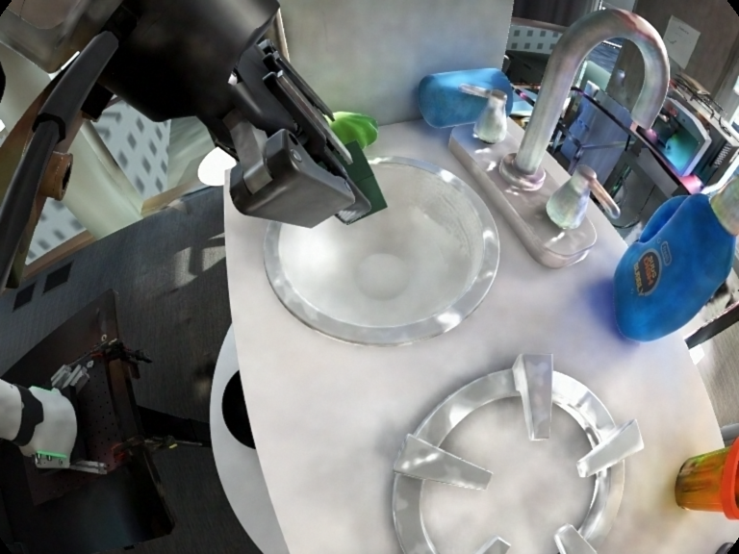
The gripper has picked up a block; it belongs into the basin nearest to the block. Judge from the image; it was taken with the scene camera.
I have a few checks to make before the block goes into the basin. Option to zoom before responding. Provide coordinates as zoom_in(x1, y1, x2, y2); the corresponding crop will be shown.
zoom_in(180, 70, 590, 480)
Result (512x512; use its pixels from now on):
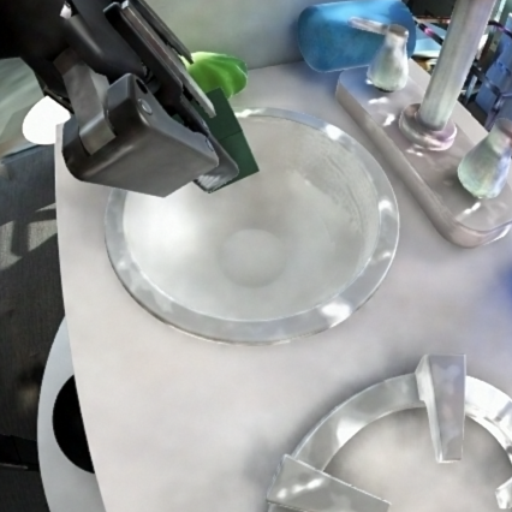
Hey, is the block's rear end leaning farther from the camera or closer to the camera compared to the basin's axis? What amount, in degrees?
9° closer
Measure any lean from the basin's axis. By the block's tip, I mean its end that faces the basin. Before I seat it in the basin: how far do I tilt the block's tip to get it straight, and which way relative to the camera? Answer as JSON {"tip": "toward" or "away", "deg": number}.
{"tip": "toward", "deg": 9}
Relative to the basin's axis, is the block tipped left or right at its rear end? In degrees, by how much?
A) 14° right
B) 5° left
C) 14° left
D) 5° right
C
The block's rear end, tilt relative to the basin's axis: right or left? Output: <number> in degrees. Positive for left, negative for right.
+14
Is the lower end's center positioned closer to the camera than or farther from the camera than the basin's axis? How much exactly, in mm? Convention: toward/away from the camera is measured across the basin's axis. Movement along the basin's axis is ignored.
23.0 mm farther
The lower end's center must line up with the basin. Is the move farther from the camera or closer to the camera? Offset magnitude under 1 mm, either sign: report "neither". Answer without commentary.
closer
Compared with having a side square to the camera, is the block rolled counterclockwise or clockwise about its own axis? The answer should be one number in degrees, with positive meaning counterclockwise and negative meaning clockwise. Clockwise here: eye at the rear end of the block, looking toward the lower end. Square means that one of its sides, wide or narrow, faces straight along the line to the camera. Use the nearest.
-5
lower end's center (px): [224, 159]
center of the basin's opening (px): [251, 196]
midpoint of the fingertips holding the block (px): [212, 153]
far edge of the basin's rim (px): [244, 115]
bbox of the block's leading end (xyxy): [192, 126, 260, 195]
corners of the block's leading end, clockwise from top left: [192, 148], [239, 126], [260, 171], [208, 195]
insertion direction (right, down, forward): [0.04, 0.51, 0.86]
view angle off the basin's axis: 40°
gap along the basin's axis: 7.2 mm
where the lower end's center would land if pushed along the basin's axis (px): [225, 168]
